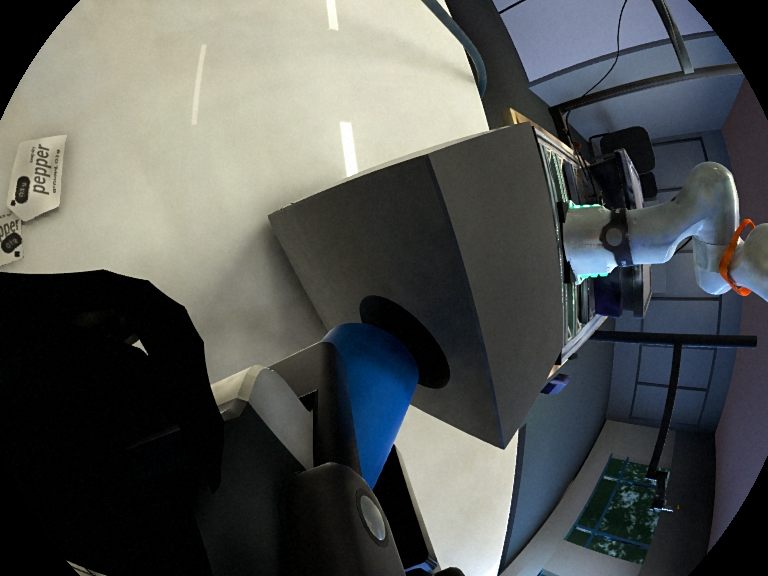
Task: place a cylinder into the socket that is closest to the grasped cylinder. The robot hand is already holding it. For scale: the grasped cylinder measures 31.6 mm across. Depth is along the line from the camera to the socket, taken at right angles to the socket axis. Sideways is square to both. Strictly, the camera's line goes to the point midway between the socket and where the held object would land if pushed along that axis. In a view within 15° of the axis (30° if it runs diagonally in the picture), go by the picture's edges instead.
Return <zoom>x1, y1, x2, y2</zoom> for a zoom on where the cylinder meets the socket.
<zoom>280, 220, 490, 430</zoom>
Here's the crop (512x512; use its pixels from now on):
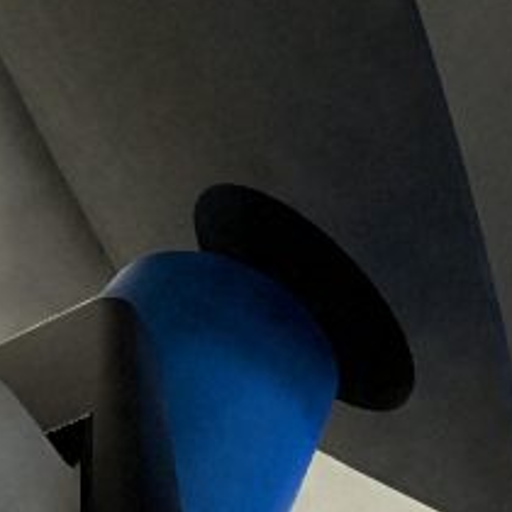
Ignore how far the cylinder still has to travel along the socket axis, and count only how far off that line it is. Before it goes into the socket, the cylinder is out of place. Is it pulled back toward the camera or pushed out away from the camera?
Pushed out
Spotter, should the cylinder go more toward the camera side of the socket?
Yes
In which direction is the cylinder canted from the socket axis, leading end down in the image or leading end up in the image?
Up
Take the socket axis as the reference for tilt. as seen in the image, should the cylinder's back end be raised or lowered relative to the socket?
it should be raised.
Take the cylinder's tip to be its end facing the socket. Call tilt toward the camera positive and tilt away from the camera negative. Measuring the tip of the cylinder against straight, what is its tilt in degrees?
-25°
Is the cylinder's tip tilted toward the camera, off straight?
No.
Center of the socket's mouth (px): (295, 305)
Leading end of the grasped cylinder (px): (218, 350)
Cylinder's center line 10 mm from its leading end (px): (185, 405)
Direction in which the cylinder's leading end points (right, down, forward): [0.35, -0.45, 0.82]
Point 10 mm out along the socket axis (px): (238, 357)
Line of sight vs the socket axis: 65°
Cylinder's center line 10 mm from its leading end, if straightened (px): (159, 402)
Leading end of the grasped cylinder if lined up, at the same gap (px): (240, 355)
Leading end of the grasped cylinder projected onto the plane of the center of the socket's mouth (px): (270, 303)
